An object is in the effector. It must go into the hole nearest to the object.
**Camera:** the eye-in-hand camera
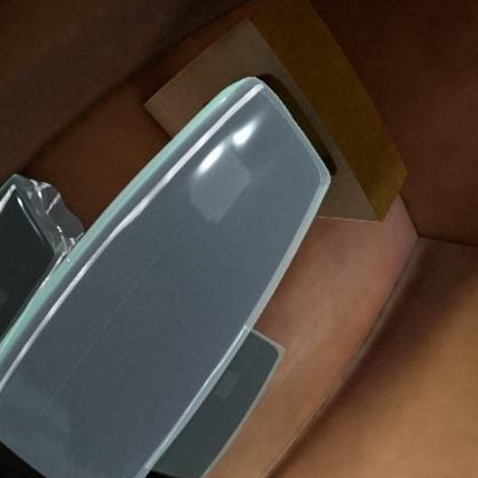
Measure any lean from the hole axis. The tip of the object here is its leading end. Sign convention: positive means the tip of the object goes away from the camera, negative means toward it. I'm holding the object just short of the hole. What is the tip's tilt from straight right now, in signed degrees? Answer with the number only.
3
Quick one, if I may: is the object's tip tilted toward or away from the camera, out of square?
Away
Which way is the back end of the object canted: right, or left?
It's canted right.
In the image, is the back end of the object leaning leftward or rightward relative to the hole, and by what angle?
Rightward, 3°
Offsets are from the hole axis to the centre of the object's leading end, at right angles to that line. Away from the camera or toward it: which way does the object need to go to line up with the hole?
away
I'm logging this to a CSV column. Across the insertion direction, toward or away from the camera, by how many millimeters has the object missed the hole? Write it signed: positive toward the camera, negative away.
11.0
